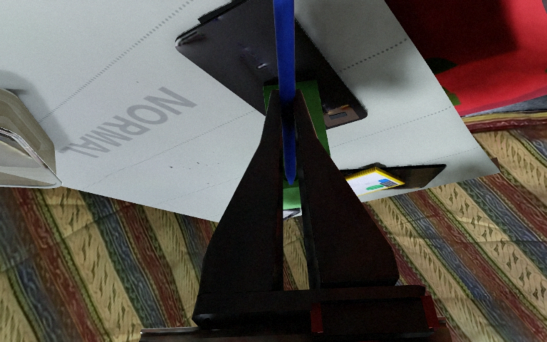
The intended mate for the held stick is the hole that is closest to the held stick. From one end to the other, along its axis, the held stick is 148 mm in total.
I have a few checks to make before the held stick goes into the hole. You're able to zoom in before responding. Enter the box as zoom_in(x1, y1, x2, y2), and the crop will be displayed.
zoom_in(240, 130, 340, 230)
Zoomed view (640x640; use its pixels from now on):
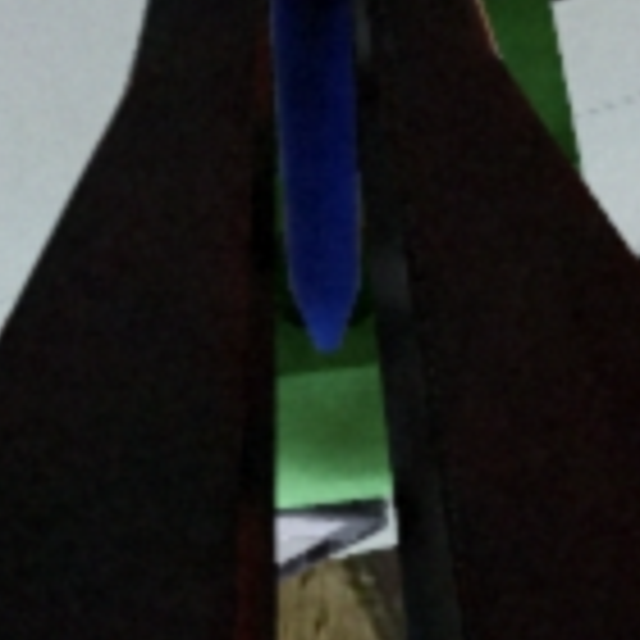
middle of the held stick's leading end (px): [327, 346]
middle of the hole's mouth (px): [324, 273]
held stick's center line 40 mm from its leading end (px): [317, 100]
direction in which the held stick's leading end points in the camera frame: [0.06, 0.49, 0.87]
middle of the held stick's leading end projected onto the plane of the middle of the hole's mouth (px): [327, 359]
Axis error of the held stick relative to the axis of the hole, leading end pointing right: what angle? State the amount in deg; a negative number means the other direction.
1
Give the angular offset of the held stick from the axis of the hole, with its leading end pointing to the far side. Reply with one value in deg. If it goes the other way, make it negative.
-8
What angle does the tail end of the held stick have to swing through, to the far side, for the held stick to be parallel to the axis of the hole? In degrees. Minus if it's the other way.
-8
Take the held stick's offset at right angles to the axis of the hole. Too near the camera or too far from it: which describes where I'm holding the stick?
Too near the camera.
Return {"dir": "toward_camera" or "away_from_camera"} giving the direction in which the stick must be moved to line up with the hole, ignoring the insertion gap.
{"dir": "away_from_camera"}
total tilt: 8°
